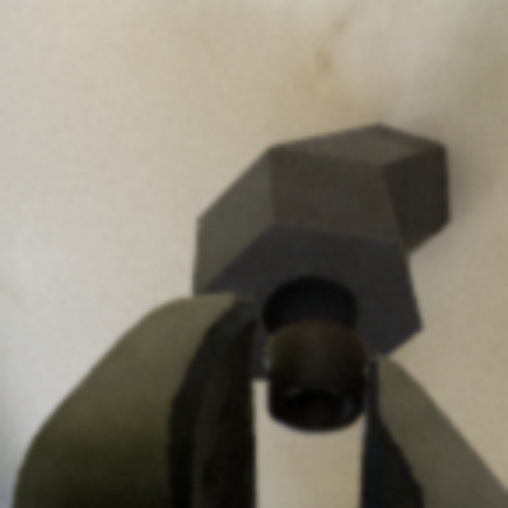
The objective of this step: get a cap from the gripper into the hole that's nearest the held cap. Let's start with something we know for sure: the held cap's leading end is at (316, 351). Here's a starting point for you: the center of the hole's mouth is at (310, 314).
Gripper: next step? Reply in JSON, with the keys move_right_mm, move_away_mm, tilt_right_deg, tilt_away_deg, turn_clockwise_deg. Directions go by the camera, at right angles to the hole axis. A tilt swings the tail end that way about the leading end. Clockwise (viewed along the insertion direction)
{"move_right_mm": -0.4, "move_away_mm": 5.0, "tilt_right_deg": 5, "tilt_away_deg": -7, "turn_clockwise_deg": 0}
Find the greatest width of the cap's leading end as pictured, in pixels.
101
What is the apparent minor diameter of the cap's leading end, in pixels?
63
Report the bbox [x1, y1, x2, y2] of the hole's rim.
[262, 277, 358, 349]
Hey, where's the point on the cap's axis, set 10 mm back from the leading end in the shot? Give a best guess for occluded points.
(315, 402)
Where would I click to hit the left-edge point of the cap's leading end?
(265, 352)
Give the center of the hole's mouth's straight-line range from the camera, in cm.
14.7 cm
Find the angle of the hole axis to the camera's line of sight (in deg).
41
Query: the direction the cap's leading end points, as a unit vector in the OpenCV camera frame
[0.05, -0.80, 0.60]
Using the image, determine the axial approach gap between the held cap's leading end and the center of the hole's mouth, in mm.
14.8
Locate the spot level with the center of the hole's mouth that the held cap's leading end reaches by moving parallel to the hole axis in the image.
(311, 292)
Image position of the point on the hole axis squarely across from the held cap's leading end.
(315, 373)
